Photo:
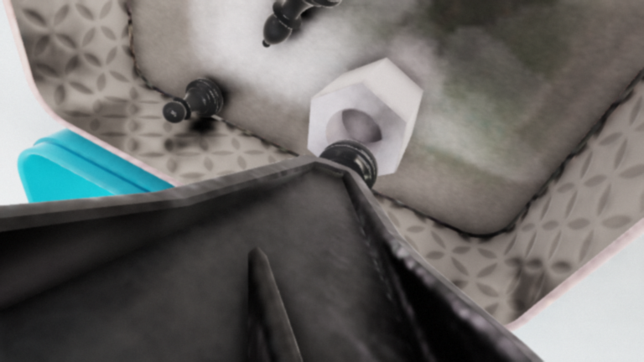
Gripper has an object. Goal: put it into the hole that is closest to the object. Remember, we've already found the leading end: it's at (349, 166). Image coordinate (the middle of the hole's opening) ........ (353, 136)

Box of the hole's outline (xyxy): [325, 108, 381, 162]
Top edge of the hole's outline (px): (354, 108)
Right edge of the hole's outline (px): (382, 141)
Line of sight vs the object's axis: 34°
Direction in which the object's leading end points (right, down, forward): [0.38, -0.50, 0.78]
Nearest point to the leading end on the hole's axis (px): (340, 153)
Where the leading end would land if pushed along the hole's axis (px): (361, 148)

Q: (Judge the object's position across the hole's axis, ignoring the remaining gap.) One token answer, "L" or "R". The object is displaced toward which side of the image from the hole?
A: R

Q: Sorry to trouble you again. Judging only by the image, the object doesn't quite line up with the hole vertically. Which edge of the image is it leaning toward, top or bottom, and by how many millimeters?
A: Bottom, 3 mm
